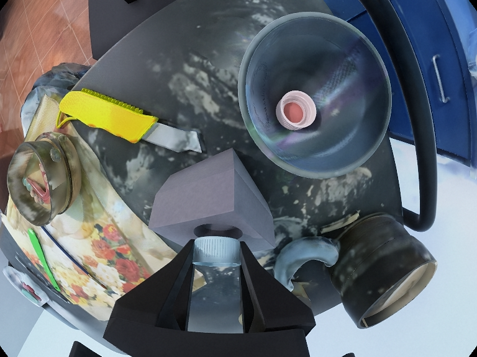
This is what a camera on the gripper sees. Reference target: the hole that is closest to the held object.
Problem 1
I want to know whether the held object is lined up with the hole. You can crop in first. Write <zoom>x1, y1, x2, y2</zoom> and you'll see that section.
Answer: <zoom>160, 190, 270, 300</zoom>
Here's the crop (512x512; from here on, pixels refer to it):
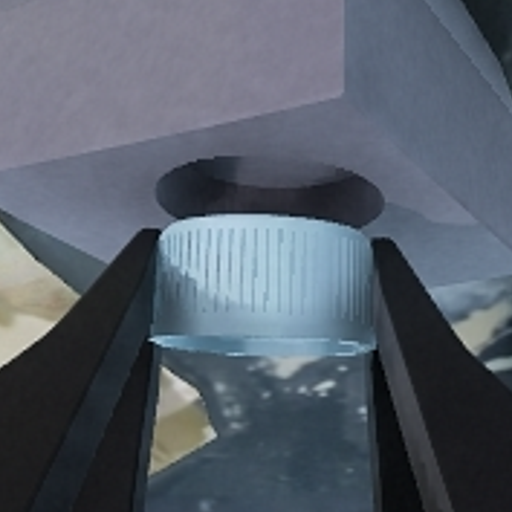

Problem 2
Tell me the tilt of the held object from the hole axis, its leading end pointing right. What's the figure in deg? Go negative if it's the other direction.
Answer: -1

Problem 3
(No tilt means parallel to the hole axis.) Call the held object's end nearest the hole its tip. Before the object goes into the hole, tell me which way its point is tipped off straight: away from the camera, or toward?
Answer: Toward

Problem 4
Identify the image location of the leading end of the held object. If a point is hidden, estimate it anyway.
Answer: (265, 237)

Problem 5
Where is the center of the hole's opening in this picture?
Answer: (268, 203)

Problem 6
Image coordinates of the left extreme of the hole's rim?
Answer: (153, 195)

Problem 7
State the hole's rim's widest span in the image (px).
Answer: 231

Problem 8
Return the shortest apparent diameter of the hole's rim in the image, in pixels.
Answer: 85

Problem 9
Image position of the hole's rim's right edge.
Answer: (384, 208)

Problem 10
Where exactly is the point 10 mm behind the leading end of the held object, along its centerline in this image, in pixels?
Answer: (263, 305)

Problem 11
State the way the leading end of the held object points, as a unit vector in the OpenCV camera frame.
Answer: [0.00, -0.87, 0.50]

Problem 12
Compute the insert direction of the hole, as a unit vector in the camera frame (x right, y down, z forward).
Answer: [-0.01, -0.79, 0.61]

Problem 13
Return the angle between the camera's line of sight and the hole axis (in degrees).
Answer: 68

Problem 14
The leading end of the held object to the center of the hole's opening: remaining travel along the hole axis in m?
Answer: 0.005 m

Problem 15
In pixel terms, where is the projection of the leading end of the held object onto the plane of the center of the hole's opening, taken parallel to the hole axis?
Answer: (267, 202)

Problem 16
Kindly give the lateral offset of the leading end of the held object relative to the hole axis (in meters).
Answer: 0.000
